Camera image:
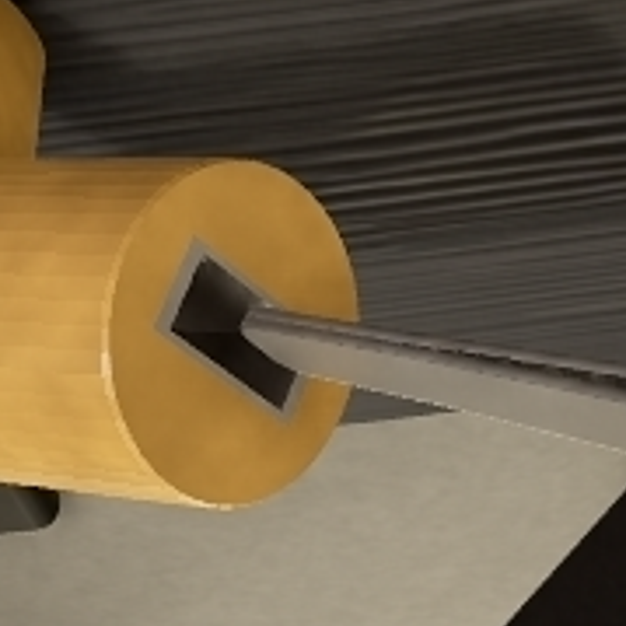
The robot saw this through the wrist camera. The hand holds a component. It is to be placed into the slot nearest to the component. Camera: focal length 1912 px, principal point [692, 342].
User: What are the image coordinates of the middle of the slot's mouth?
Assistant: [243, 333]

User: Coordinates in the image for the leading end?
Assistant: [262, 337]

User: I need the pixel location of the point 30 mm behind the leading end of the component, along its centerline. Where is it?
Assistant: [549, 394]

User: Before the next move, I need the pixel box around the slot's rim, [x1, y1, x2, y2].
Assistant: [169, 252, 310, 411]

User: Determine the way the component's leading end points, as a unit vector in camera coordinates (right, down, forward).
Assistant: [-0.82, -0.14, 0.56]

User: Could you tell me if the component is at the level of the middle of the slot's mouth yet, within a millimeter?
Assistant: Yes

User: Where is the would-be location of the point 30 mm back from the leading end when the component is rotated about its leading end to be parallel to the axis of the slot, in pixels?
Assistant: [566, 354]

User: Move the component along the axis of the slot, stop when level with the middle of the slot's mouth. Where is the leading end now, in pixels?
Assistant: [257, 336]

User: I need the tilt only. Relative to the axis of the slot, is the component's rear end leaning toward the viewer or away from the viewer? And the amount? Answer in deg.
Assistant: Toward, 3°

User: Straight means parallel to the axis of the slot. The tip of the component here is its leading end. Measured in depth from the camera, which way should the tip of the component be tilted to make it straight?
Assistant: Toward the camera

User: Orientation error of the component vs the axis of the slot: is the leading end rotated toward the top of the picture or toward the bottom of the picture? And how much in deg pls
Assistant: Up, 6°

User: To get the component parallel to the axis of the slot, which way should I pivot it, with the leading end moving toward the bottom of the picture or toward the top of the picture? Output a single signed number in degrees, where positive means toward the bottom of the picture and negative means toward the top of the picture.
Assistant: +6

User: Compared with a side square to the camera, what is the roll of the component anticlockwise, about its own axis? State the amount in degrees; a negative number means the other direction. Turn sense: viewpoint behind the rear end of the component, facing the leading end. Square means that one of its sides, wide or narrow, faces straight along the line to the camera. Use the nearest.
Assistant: -22

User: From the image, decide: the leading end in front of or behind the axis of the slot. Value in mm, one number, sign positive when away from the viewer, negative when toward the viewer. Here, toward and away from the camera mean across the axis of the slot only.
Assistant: +1.6

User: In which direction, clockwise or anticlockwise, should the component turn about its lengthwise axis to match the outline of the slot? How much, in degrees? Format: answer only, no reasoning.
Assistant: Anticlockwise, 2°
